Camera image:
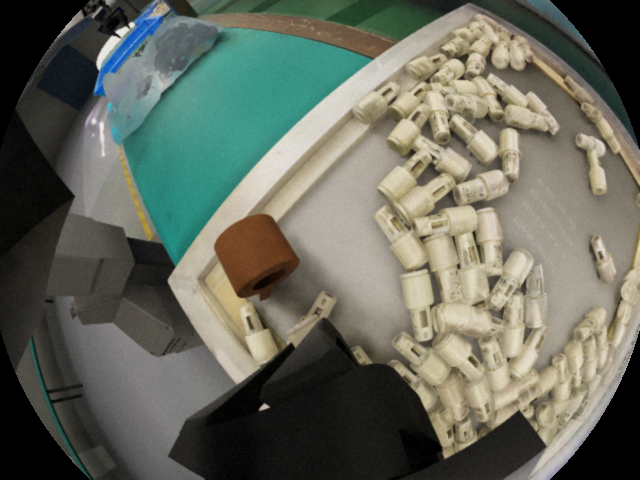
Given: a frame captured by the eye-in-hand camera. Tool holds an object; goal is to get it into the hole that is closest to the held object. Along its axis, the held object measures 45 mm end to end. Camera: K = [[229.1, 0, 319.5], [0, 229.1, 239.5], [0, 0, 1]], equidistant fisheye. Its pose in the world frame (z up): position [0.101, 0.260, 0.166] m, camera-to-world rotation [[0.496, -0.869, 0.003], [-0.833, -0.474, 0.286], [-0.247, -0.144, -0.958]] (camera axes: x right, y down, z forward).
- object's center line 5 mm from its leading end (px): (306, 330)
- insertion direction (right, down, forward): [-0.55, -0.80, 0.26]
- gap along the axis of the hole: 29.2 mm
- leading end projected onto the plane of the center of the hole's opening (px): (272, 276)
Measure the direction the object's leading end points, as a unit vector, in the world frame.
[0.42, 0.91, 0.00]
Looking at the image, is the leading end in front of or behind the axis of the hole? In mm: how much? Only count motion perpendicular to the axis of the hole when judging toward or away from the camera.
Unclear from this view: somewhere between 12.0 mm in front and 1.0 mm in front. A closer look or another angle would help.
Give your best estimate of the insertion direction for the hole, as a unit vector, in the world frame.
[0.42, 0.91, 0.00]
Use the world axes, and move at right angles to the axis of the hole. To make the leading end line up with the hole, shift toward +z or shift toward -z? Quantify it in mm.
2.3 mm -z
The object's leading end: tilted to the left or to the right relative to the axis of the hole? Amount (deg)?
0°
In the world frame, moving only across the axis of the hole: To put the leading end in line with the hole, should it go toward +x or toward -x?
-x
